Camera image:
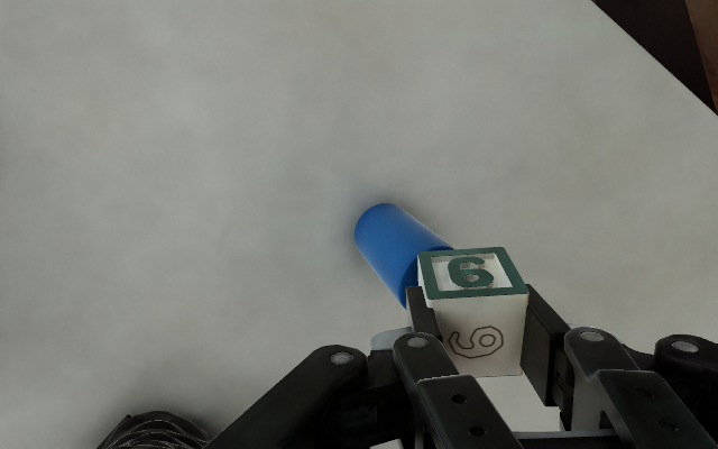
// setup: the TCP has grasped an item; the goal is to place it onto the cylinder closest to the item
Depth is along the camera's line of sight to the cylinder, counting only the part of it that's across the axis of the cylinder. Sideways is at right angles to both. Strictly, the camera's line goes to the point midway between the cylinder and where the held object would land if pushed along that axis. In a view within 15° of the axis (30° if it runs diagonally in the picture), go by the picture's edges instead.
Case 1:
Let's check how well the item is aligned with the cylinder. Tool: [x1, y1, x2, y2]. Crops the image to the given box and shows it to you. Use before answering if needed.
[380, 190, 580, 390]
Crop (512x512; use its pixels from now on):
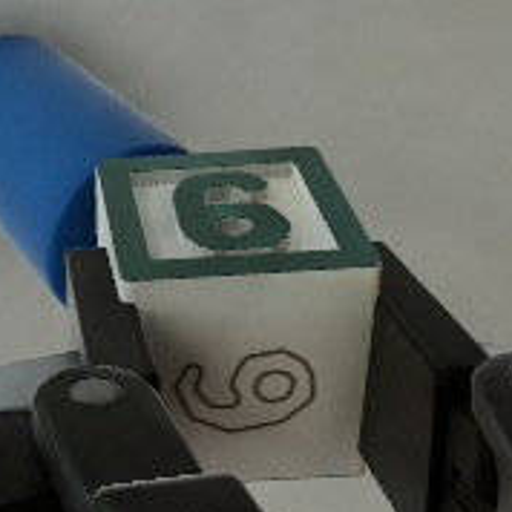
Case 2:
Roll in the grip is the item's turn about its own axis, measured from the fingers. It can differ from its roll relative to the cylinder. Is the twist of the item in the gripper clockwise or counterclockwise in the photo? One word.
counterclockwise
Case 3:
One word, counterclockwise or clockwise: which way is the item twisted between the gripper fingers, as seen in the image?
counterclockwise
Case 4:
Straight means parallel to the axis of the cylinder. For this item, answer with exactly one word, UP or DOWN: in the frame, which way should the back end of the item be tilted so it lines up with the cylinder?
UP
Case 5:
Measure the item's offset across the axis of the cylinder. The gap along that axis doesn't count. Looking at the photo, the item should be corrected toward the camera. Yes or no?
Yes
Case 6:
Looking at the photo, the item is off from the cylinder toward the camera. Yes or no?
No
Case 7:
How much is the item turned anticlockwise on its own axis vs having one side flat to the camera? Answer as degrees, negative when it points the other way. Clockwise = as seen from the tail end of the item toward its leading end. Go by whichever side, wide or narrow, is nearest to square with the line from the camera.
-17
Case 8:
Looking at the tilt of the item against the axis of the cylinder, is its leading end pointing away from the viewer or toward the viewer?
Away
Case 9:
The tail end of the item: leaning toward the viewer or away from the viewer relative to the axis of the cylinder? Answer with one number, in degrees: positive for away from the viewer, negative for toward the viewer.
-8
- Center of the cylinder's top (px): (141, 242)
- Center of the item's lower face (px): (203, 248)
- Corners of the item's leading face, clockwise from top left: (93, 158), (315, 145), (305, 332), (98, 344)
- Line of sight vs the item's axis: 33°
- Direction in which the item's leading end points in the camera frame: [0.00, -0.41, 0.91]
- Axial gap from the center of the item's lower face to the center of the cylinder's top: 7.5 mm
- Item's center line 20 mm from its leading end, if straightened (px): (278, 317)
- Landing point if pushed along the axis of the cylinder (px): (178, 226)
